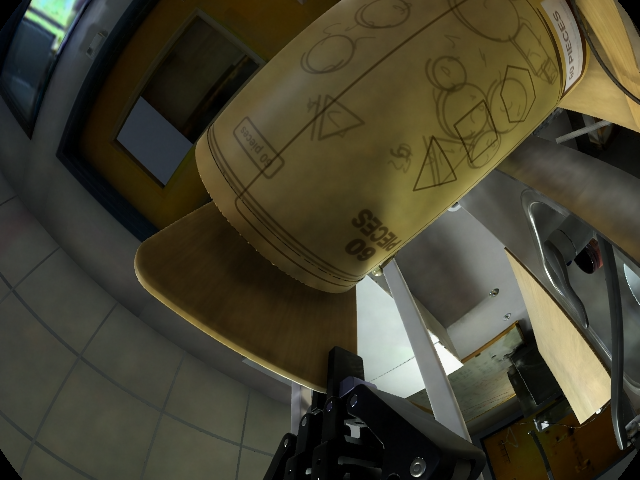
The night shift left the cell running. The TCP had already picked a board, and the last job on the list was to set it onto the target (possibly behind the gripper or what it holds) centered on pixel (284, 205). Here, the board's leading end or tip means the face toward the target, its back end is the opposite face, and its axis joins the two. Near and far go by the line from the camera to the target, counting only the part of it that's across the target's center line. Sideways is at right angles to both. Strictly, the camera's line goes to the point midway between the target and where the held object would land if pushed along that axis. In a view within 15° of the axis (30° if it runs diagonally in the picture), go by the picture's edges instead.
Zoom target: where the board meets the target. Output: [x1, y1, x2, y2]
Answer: [110, 0, 490, 380]
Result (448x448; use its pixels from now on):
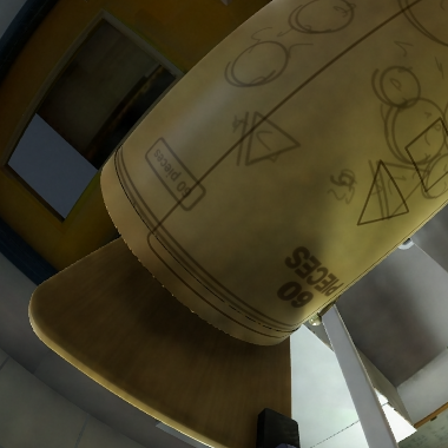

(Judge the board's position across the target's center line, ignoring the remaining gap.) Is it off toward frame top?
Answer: No

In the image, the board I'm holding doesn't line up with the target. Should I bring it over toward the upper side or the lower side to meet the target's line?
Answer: upper

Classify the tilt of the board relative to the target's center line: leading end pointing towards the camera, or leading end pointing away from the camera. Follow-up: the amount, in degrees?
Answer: 1° towards

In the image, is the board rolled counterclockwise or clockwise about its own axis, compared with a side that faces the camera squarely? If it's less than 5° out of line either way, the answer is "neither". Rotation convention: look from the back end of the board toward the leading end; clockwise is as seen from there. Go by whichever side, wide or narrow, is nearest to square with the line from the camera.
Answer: neither

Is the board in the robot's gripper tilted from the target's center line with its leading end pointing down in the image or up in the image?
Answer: up

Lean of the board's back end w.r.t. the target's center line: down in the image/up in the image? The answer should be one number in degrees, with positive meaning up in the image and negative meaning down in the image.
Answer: -13
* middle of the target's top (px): [205, 241]
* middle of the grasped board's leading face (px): [207, 286]
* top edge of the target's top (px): [127, 158]
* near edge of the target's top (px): [152, 279]
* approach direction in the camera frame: [0.72, -0.62, -0.32]
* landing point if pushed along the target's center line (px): [227, 268]
